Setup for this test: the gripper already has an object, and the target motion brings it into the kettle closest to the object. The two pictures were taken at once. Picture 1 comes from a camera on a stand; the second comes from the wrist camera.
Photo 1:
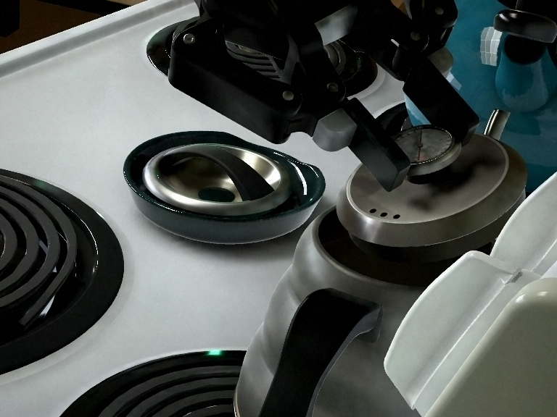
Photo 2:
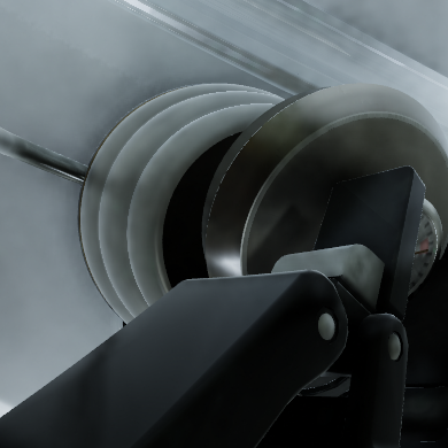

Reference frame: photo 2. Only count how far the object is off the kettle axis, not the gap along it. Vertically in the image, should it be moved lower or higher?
Lower
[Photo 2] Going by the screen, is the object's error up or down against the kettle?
The error is up on the screen.
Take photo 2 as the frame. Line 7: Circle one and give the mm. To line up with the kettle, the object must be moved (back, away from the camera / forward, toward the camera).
Forward, toward the camera, 4.7 mm
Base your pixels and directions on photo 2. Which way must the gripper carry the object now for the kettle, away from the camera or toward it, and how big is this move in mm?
Toward the camera, 4.7 mm.
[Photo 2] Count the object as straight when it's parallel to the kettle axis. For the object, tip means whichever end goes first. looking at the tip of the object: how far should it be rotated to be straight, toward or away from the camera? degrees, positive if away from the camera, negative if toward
+12°
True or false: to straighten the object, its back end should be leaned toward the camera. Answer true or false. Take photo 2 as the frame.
true
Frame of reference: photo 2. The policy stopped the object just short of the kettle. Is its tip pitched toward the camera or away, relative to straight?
Its tip is pitched toward the camera.
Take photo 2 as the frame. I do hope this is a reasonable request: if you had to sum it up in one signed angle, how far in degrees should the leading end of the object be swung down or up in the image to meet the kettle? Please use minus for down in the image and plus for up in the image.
-18°
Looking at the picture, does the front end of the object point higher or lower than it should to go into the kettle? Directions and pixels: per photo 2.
higher
